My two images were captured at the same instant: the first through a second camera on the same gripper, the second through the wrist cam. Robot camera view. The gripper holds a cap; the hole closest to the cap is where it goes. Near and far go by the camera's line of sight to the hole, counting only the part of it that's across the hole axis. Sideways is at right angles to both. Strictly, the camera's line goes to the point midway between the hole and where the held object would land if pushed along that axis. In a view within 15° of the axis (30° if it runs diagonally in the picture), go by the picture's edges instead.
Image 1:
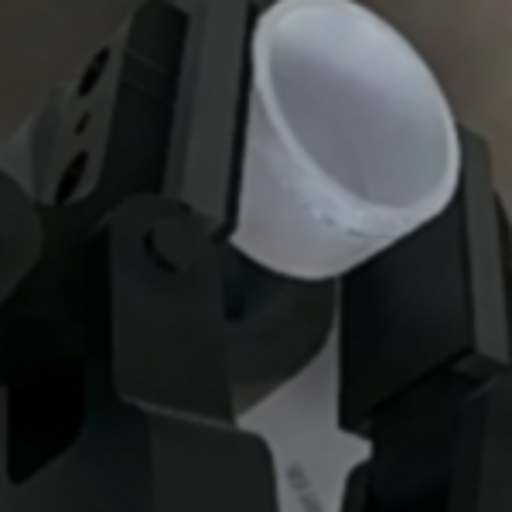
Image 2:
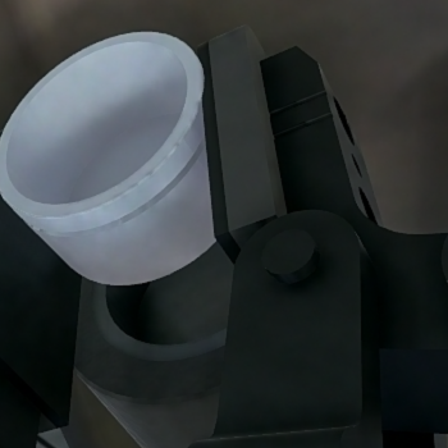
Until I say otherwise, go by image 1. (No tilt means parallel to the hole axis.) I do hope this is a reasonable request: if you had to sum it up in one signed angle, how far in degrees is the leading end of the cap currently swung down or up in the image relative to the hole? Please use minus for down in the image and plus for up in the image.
+4°

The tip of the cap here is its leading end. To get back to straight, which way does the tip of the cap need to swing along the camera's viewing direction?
Toward the camera

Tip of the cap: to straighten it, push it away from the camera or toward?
Toward

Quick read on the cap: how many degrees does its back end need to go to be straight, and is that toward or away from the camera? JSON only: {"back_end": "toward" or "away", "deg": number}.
{"back_end": "away", "deg": 6}

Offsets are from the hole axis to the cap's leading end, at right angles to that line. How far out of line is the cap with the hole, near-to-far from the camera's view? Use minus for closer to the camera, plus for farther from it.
-2.0 mm

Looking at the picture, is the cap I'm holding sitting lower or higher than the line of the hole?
lower

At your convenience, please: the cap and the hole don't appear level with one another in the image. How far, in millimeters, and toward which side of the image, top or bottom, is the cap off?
Toward the bottom, 2.8 mm

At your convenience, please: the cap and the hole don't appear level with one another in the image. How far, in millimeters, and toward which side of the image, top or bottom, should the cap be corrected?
Toward the top, 2.8 mm
